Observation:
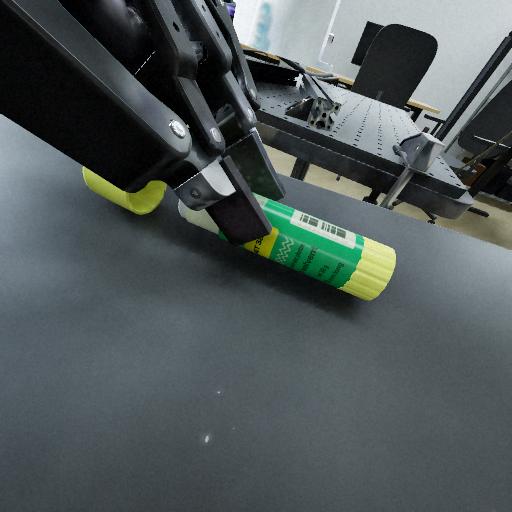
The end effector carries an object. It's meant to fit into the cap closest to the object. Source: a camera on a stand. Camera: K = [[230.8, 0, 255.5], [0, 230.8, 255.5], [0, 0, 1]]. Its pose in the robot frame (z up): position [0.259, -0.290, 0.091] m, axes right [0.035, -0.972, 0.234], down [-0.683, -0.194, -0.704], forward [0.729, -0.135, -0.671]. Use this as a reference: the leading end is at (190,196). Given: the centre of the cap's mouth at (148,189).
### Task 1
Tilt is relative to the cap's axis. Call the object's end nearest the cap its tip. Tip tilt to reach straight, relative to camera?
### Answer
3° away from the camera.
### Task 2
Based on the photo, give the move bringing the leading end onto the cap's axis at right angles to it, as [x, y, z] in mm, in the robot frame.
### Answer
[-7.1, 2.9, -2.3]
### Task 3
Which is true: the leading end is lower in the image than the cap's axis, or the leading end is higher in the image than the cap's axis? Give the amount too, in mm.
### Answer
Higher, 6.5 mm
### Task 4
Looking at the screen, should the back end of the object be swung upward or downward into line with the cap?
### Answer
downward
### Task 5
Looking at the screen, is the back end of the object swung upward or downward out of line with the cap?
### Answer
upward
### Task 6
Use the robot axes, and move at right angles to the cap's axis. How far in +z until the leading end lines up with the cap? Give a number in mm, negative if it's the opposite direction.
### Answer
-2.3
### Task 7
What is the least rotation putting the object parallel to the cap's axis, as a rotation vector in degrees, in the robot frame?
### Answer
[0, 0, -5]
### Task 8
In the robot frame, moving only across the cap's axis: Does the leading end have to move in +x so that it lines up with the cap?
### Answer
No
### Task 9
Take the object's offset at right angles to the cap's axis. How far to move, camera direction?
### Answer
4.6 mm toward the camera.
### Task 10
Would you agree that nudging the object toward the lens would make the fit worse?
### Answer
No
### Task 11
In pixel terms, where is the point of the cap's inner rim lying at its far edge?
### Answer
(162,195)
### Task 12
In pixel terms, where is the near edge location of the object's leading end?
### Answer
(180,191)
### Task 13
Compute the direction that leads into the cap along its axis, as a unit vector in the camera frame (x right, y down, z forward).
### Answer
[-0.89, -0.44, 0.14]
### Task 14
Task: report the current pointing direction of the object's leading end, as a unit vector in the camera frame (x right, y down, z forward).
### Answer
[-0.92, -0.39, 0.08]
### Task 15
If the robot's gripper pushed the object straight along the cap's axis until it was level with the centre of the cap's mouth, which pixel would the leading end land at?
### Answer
(158,181)
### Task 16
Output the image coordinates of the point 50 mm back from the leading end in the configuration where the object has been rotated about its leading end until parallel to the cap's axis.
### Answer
(269,234)
